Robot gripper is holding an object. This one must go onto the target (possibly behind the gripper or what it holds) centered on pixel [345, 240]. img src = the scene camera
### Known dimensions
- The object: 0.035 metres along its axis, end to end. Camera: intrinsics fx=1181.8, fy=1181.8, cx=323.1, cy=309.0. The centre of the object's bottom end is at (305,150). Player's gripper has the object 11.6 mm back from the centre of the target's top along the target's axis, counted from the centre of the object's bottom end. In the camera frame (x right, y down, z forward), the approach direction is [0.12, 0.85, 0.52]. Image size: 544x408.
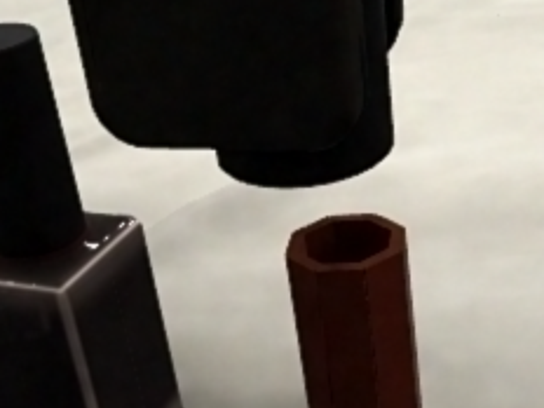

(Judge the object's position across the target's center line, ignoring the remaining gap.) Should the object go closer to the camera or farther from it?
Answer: Farther
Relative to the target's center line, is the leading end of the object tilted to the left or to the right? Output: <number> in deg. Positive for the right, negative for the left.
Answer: -1
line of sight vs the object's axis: 66 degrees
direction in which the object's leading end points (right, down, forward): [0.10, 0.85, 0.52]
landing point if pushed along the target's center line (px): (320,257)
